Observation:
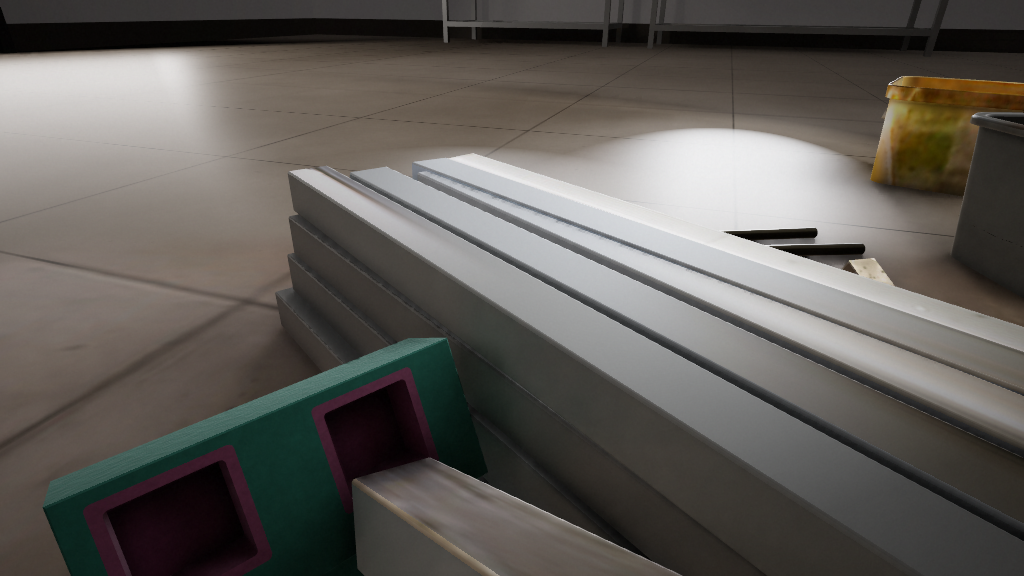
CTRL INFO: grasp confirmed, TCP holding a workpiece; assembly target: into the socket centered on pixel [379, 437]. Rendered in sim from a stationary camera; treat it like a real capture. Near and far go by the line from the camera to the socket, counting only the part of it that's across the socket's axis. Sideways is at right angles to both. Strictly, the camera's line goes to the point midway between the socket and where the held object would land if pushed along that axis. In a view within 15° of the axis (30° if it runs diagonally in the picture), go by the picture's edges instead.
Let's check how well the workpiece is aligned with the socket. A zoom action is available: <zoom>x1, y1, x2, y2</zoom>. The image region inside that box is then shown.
<zoom>170, 286, 460, 576</zoom>
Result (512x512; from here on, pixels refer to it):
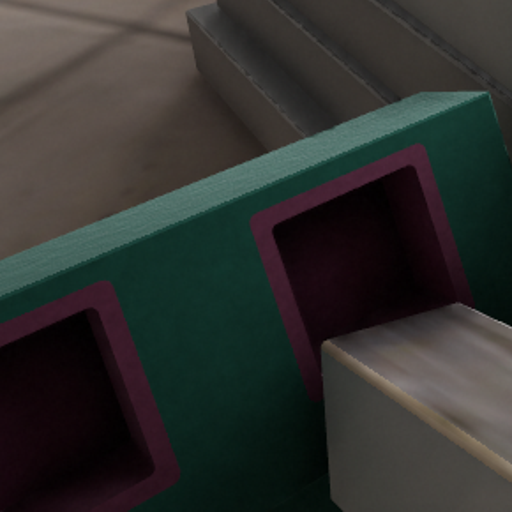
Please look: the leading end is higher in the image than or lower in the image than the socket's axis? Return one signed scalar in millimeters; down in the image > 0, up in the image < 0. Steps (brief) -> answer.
Leading end at (399, 398), socket at (369, 267)
Gap along the axis ≈ 7.7 mm
Pushed straight in, it lands at (377, 385)
Its miss has a component of 104.2 px down in the image
Scale that way ≈ 7.16 px/mm
Offset = 104.2 / 7.16 = 14.6 mm
Answer: 14.6
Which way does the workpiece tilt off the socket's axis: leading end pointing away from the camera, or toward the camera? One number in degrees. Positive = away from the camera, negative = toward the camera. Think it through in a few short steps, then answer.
If it were straight, the workpiece would be seen about 30° from end-on
It's seen about 33° from end-on
Its rear end leans 33 - 30 = 3° away from the camera, so its leading end points toward the camera
Answer: -3
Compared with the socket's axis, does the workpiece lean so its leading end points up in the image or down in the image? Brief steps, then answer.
Leading end at (399, 398)
20 mm back along its center line: (469, 446)
If it were straight, that would be at (467, 437)
The difference has a component of 7.9 px down in the image
At about 8.62 px/mm, that's 7.9 / 8.62 = 0.9 mm
Its rear end leans asin(0.9 / 20) = 3° that way, so its leading end points up in the image
Answer: up
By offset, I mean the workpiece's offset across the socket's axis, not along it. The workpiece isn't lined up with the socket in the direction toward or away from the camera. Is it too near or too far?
Too far
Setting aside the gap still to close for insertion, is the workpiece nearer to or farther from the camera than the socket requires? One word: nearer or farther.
farther
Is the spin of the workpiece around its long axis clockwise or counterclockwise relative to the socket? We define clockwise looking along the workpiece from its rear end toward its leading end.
clockwise
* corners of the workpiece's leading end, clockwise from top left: (320, 341), (462, 301), (472, 449), (331, 504)
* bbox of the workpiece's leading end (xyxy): [320, 301, 472, 504]
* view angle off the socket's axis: 25 degrees
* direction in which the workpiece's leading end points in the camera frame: [-0.61, 0.01, 0.79]
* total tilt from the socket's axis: 4 degrees
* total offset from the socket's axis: 17.6 mm
